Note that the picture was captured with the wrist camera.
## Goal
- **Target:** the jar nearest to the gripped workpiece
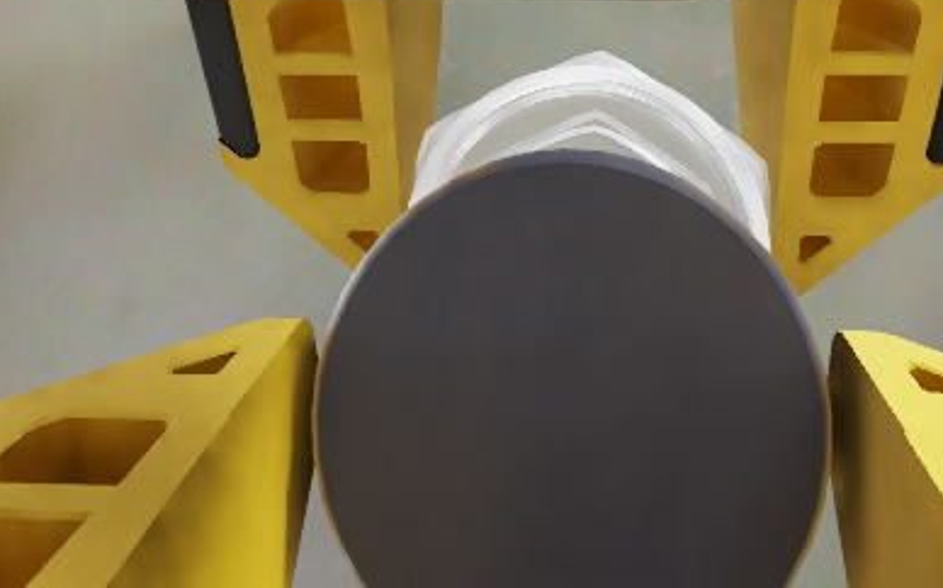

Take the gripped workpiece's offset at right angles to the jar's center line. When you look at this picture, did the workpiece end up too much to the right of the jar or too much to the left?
left
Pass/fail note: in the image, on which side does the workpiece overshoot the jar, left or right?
Left
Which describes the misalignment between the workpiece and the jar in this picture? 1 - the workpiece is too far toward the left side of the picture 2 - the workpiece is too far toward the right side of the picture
1
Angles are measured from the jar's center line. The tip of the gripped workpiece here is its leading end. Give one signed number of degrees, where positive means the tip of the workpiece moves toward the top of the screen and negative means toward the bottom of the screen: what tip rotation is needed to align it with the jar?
-4
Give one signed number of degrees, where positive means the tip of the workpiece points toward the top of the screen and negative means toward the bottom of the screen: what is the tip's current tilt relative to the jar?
4
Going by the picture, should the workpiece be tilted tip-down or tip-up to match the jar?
tip-down
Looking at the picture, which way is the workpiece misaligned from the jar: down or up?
Down
